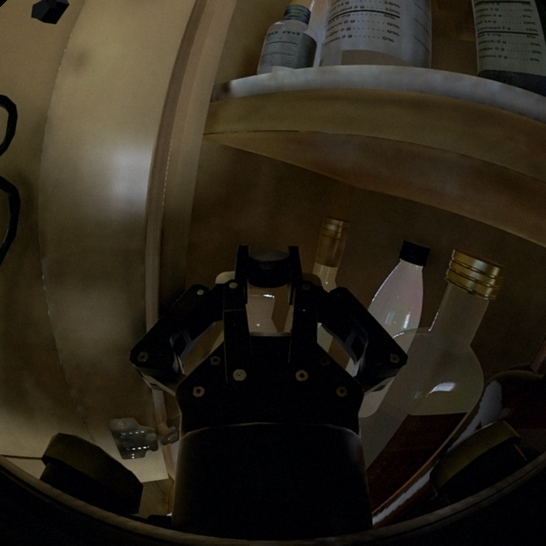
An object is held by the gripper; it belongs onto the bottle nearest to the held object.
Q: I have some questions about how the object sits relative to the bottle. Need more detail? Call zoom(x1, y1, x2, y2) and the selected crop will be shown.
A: zoom(200, 240, 300, 340)
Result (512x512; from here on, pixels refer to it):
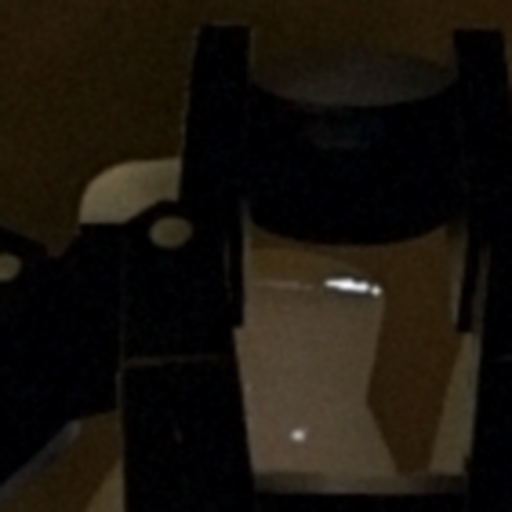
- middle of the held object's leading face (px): [346, 204]
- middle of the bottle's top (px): [298, 285]
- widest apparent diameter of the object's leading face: 213 px
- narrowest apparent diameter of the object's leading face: 80 px
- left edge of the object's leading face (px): [241, 200]
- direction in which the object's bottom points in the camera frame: [-0.03, 0.94, 0.35]
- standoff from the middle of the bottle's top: 13.1 mm
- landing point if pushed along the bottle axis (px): [331, 290]
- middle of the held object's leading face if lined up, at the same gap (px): [313, 199]
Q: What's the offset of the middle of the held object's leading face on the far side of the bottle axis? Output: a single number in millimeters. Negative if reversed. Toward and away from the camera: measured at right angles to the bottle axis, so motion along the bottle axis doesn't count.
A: 0.3
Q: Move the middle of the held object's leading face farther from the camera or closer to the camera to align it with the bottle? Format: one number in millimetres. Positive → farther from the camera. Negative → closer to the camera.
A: -0.3
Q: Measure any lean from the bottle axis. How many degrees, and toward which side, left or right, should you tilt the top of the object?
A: 8 degrees, right
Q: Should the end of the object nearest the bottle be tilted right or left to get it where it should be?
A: left
